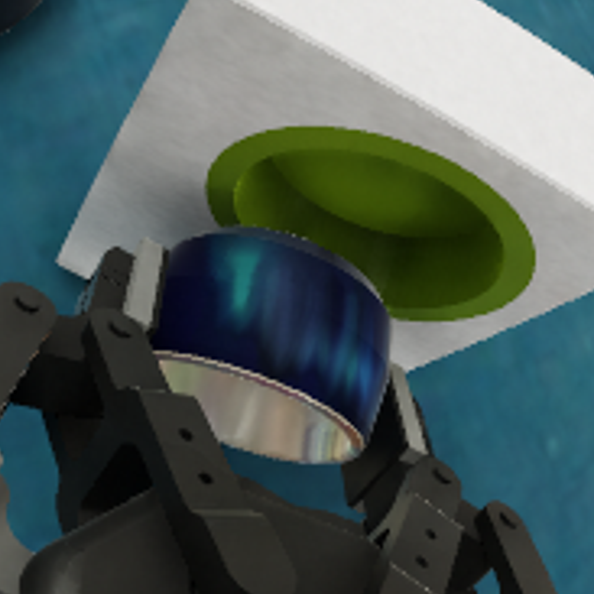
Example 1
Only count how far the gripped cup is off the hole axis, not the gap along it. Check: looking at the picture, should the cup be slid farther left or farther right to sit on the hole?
Farther right
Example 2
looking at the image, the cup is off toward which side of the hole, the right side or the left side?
the left side
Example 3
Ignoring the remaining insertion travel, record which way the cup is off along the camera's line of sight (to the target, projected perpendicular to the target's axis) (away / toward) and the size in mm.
Away, 20.3 mm
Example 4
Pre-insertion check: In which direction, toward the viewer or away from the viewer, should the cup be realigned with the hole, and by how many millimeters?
Toward the viewer, 20.3 mm
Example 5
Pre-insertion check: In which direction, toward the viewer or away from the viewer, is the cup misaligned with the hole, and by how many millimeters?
Away from the viewer, 20.3 mm
